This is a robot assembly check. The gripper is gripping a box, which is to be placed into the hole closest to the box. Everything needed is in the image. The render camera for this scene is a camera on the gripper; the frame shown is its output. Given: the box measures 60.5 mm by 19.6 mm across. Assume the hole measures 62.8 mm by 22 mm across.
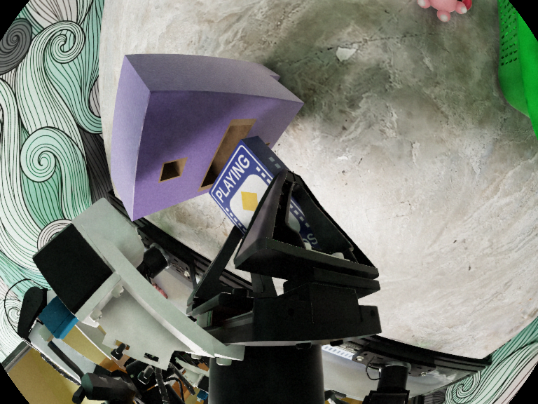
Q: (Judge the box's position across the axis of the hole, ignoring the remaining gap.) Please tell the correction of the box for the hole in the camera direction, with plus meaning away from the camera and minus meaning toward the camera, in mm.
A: -3 mm

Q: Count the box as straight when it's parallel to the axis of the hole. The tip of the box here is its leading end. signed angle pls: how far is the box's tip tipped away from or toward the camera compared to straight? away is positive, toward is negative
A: -5°

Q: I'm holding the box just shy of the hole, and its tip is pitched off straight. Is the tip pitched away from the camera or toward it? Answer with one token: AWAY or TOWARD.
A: TOWARD
